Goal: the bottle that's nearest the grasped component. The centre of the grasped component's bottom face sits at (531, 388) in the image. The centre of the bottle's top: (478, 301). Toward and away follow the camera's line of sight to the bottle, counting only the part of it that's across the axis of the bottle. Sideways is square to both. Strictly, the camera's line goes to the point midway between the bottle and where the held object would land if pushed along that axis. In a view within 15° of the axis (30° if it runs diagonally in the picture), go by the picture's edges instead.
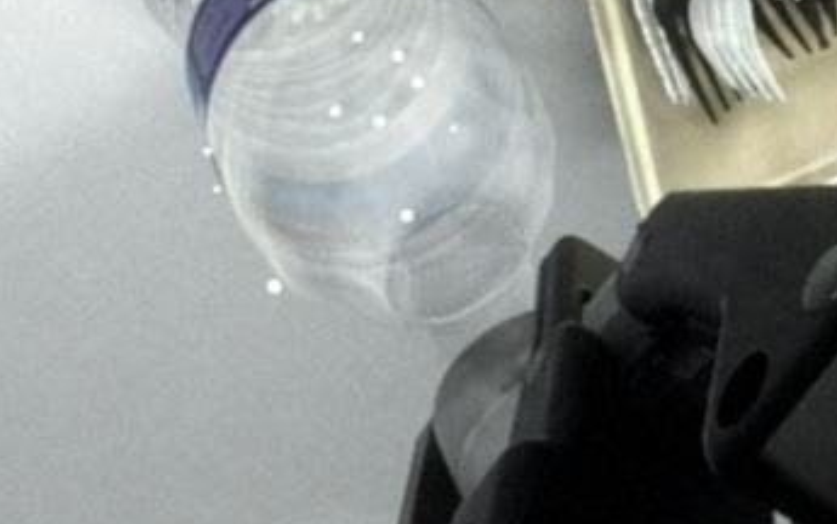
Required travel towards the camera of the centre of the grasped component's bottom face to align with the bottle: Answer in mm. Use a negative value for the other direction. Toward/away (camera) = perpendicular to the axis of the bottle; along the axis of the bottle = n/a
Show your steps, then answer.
Leading end at (531, 388), bottle at (478, 301)
Gap along the axis ≈ 22.2 mm
Pushed straight on, it lands at (479, 300)
Its miss has a component of 0.1 px nearer to the camera
Scale that way ≈ 5.03 px/mm
Offset = 0.1 / 5.03 = 0.0 mm
Answer: 0.0
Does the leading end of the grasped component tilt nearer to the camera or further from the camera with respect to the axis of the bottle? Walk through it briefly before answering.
If it were straight, the grasped component would be seen about 44° from end-on
It's seen about 47° from end-on
Its rear end leans 47 - 44 = 3° further from the camera, so its leading end points nearer to the camera
Answer: nearer
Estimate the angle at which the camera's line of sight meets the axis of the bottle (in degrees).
40
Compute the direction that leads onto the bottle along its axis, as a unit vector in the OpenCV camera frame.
[-0.34, -0.40, 0.85]
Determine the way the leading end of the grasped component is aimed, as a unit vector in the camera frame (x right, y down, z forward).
[-0.33, -0.46, 0.82]
